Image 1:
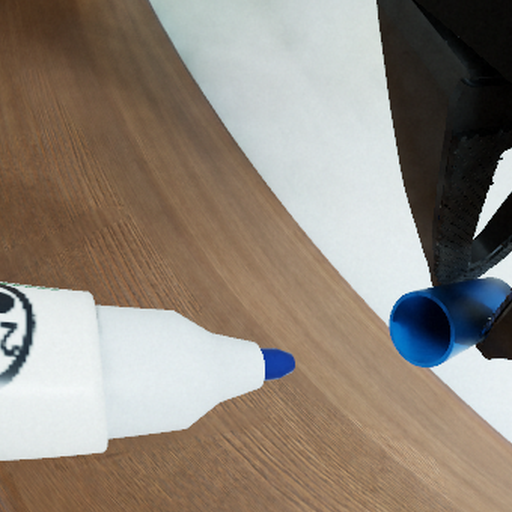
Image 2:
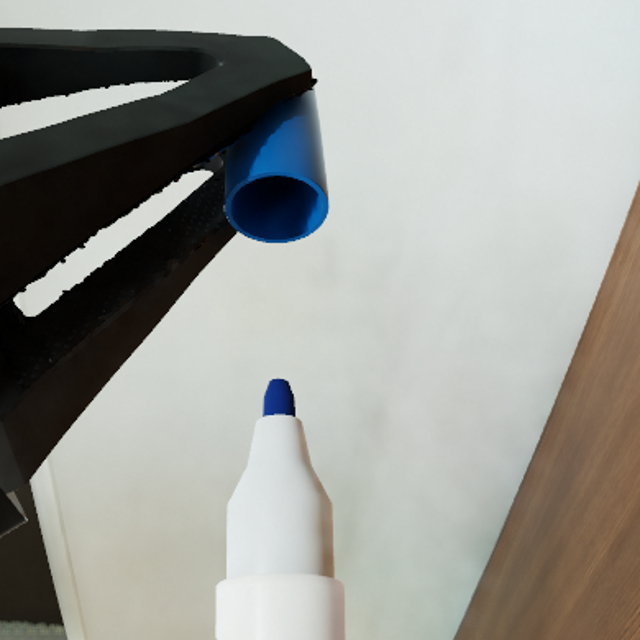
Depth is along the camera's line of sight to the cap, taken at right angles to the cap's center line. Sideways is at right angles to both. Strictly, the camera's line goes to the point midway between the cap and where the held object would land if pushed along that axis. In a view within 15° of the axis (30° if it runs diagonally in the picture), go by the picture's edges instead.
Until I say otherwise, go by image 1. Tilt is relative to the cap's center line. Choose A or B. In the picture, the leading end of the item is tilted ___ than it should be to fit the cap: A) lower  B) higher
A
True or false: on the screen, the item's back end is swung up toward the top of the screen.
True
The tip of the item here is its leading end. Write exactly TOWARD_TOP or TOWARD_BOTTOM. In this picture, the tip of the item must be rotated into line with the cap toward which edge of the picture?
TOWARD_TOP
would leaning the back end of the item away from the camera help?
no
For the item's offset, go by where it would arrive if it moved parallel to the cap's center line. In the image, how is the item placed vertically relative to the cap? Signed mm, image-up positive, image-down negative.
+1.6 mm
